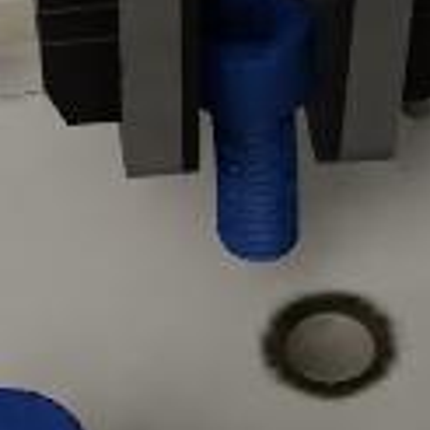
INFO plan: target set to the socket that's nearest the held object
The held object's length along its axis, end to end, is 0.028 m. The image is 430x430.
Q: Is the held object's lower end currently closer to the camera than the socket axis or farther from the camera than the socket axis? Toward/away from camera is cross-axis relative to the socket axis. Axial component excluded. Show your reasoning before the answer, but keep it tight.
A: Lower end at (258, 234), socket at (330, 344)
Gap along the axis ≈ 14.2 mm
Pushed straight in, it lands at (266, 321)
Its miss has a component of 26.8 px farther from the camera
Scale that way ≈ 7.94 px/mm
Offset = 26.8 / 7.94 = 3.4 mm
So: farther
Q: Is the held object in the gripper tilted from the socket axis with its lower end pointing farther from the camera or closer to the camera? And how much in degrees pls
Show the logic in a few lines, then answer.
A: If it were straight, the held object would be seen about 39° from end-on
It's seen about 46° from end-on
Its rear end leans 46 - 39 = 7° farther from the camera, so its lower end points closer to the camera
So: closer, 7 degrees
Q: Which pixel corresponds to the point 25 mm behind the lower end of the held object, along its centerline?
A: (246, 41)
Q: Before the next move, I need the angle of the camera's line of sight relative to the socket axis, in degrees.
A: 37 degrees
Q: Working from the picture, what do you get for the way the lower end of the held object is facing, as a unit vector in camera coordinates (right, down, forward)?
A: [0.14, 0.73, 0.67]
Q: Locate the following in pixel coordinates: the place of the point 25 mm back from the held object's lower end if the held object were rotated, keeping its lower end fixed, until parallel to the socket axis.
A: (241, 64)
